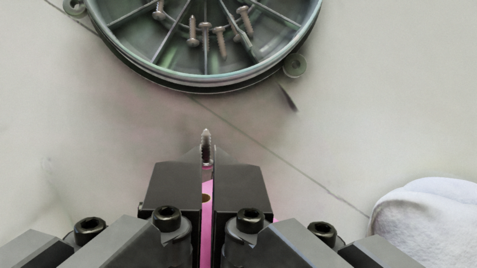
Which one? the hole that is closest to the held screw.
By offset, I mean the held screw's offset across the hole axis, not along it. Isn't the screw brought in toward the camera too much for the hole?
Yes
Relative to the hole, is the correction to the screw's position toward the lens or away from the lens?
Away from the lens
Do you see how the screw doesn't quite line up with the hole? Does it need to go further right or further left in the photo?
It needs to go further left.
